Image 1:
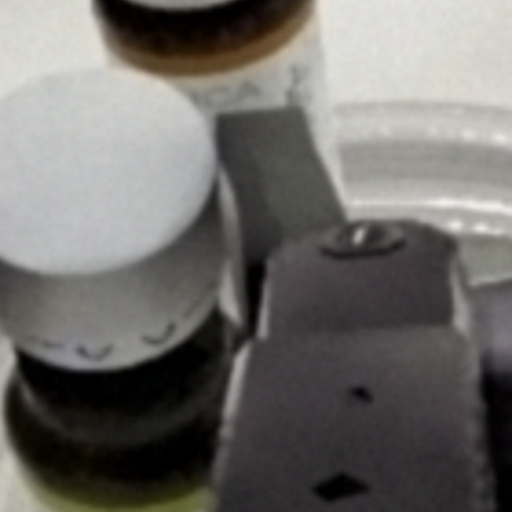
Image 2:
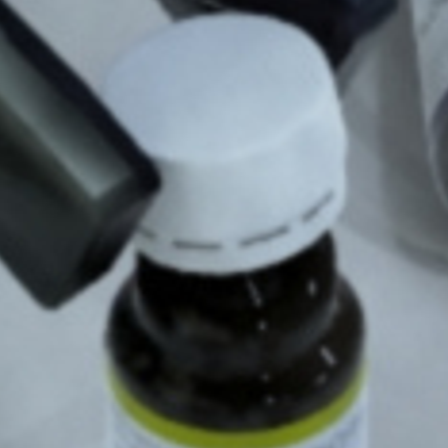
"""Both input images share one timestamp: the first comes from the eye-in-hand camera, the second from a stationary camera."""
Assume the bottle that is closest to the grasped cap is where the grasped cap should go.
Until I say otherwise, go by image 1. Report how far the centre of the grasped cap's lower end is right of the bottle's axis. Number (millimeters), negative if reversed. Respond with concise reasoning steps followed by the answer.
Bottom at (102, 267), bottle at (114, 320)
Gap along the axis ≈ 6.6 mm
Pushed straight on, it lands at (116, 321)
Its miss has a component of 0.9 px right
Scale that way ≈ 11.66 px/mm
Offset = 0.9 / 11.66 = 0.1 mm
So: +0.1
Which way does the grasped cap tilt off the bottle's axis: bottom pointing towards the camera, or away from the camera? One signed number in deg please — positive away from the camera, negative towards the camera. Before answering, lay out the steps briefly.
Bottom at (102, 267)
10 mm back along its center line: (87, 193)
If it were straight, that would be at (81, 180)
The difference has a component of 12.8 px towards the camera
At about 8.39 px/mm, that's 12.8 / 8.39 = 1.5 mm
Its tail end leans asin(1.5 / 10) = 9° that way, so its bottom points away from the camera
So: +9
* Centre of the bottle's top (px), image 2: (235, 253)
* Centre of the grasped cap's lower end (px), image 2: (233, 200)
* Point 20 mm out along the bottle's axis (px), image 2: (235, 92)
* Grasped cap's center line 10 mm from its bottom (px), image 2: (217, 115)
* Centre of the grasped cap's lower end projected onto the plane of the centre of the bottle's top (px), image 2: (233, 253)
